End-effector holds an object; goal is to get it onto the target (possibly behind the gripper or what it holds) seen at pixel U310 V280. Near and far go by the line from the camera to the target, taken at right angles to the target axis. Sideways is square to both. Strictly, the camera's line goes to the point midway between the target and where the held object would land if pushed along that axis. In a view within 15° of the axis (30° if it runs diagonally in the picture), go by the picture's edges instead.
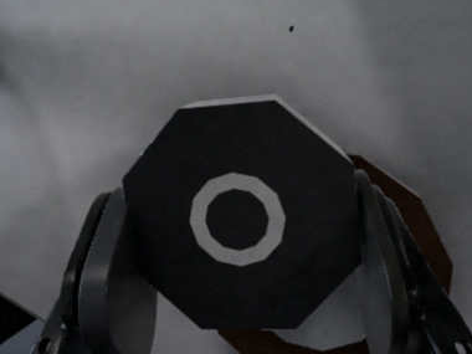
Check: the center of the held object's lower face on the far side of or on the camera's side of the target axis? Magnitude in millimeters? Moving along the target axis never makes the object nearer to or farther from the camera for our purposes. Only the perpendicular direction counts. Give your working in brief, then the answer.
Leading end at (244, 190), target at (310, 280)
Gap along the axis ≈ 7.8 mm
Pushed straight on, it lands at (249, 185)
Its miss has a component of 57.7 px towards the camera
Scale that way ≈ 2.88 px/mm
Offset = 57.7 / 2.88 = 20.0 mm
Answer: Camera's side, 20.0 mm

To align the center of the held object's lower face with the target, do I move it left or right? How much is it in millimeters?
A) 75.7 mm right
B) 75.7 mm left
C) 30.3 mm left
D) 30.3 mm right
D

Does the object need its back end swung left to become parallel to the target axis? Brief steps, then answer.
Leading end at (244, 190)
20 mm back along its center line: (239, 210)
If it were straight, that would be at (228, 206)
The difference has a component of 10.9 px right
At about 3.64 px/mm, that's 10.9 / 3.64 = 3.0 mm
Its back end leans asin(3.0 / 20) = 9° that way, so its leading end points left
Answer: Yes
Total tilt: 9 degrees
